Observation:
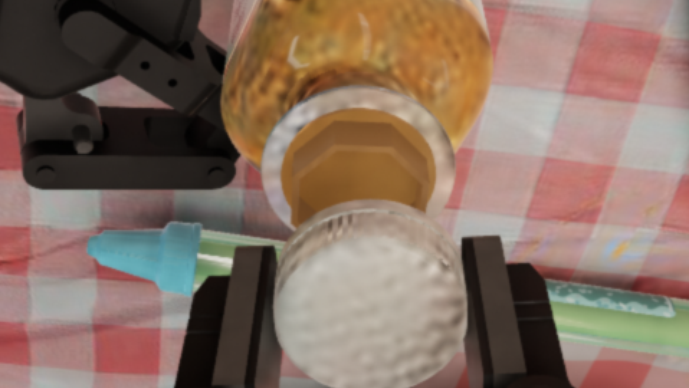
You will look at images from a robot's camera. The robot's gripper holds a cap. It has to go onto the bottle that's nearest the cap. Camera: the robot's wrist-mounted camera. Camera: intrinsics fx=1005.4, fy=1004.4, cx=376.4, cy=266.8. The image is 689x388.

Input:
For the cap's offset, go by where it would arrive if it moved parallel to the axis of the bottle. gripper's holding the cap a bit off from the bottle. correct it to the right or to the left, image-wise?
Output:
to the left
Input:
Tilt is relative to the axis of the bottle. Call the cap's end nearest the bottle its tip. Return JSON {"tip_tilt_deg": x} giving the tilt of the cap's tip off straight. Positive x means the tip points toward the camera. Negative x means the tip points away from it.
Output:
{"tip_tilt_deg": -5}
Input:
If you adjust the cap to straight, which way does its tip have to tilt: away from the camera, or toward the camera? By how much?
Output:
Toward the camera, 5 degrees
